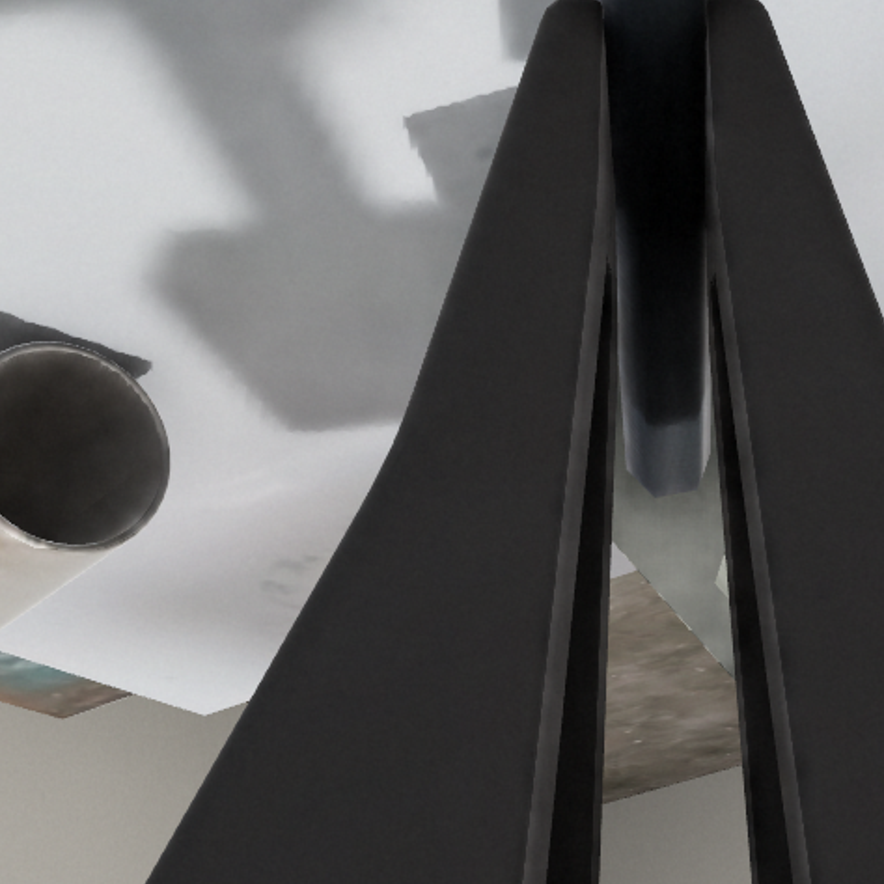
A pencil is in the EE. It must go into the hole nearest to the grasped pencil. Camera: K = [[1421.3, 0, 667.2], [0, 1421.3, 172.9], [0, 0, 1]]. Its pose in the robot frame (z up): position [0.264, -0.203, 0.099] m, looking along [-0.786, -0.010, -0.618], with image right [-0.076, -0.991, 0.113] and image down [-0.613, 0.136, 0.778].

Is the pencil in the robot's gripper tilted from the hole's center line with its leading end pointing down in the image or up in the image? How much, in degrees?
Down, 37°
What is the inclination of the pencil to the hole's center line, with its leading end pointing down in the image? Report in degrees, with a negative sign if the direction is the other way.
37
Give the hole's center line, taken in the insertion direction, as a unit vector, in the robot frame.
[-0.84, 0.00, -0.54]
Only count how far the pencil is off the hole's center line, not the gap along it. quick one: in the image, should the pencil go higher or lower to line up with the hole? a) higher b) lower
b
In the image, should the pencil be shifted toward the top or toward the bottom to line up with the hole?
Toward the bottom
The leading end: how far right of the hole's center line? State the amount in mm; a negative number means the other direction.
-8.6
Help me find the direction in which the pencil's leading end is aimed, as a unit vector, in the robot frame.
[-1.00, 0.07, 0.06]
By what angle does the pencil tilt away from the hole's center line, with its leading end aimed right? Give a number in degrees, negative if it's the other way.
1
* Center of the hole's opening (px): (760, 572)
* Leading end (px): (668, 462)
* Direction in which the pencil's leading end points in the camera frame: [0.02, 0.67, 0.74]
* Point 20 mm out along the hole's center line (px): (775, 619)
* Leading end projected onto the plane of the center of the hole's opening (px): (668, 452)
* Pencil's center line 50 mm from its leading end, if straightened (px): (666, 563)
